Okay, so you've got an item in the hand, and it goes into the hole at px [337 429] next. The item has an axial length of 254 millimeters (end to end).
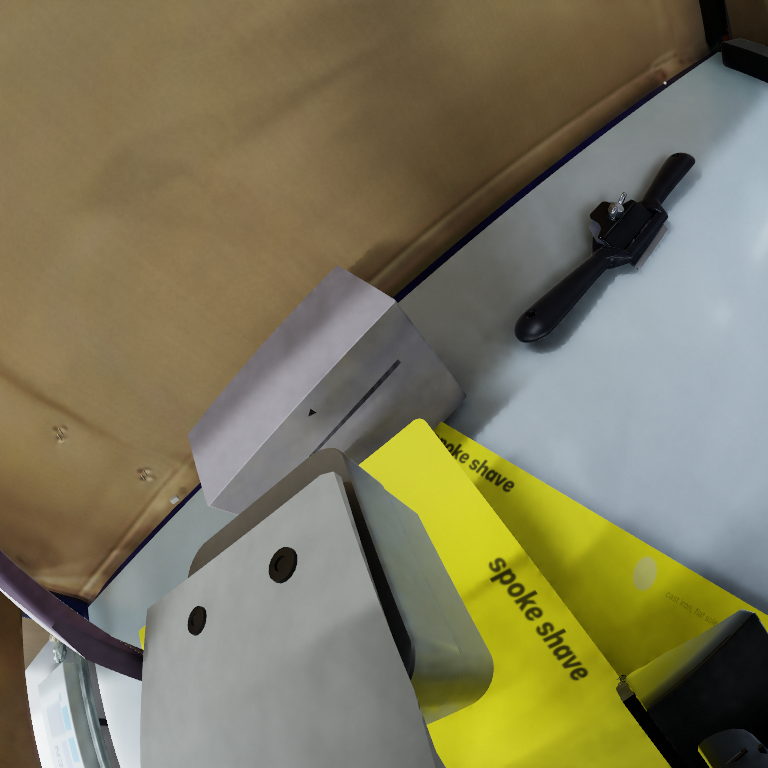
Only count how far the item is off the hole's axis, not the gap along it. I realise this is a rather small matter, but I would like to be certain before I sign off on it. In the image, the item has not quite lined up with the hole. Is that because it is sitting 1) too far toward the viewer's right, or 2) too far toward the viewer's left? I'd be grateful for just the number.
2
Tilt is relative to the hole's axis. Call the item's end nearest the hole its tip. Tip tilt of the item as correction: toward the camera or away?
As correction, the tip should be tilted 12° away from the camera.
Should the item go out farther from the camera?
No
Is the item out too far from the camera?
Yes
